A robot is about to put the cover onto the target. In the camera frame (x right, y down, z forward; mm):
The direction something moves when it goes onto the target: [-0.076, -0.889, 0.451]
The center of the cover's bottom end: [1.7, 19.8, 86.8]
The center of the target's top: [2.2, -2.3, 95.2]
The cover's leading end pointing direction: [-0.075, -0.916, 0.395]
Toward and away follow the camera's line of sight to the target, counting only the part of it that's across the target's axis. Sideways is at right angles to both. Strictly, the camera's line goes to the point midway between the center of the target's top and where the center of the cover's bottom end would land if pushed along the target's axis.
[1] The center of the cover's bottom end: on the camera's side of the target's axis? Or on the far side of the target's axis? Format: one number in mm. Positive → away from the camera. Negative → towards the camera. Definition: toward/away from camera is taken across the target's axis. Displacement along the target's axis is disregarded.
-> 2.4

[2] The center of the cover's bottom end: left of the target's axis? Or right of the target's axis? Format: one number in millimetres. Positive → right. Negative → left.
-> -2.5

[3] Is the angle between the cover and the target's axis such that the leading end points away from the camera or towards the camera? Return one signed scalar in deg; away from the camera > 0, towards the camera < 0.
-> -4
